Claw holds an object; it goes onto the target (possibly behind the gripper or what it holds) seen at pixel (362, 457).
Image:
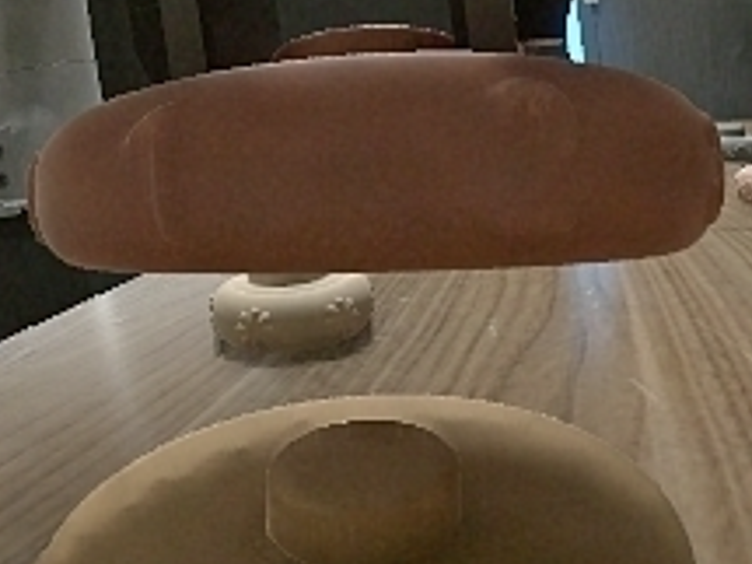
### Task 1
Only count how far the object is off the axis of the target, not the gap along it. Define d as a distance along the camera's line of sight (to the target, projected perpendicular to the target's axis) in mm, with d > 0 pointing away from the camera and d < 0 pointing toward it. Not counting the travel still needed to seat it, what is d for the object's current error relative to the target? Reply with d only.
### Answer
7.1
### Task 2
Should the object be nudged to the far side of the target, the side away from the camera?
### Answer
No
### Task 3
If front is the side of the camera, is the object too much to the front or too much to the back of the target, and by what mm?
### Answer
Too much to the back, 7.1 mm.
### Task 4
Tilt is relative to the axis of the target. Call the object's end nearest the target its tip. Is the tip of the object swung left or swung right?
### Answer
It's swung left.
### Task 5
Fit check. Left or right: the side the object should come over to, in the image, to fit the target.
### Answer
Left
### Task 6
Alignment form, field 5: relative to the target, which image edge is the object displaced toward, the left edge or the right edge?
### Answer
Right edge
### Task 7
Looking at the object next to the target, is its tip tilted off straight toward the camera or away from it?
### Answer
Its tip is tilted off toward the camera.
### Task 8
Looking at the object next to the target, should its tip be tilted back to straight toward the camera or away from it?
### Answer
Its tip should be tilted back away from the camera.
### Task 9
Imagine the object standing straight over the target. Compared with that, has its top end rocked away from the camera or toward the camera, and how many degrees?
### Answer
Away from the camera, 10 degrees.
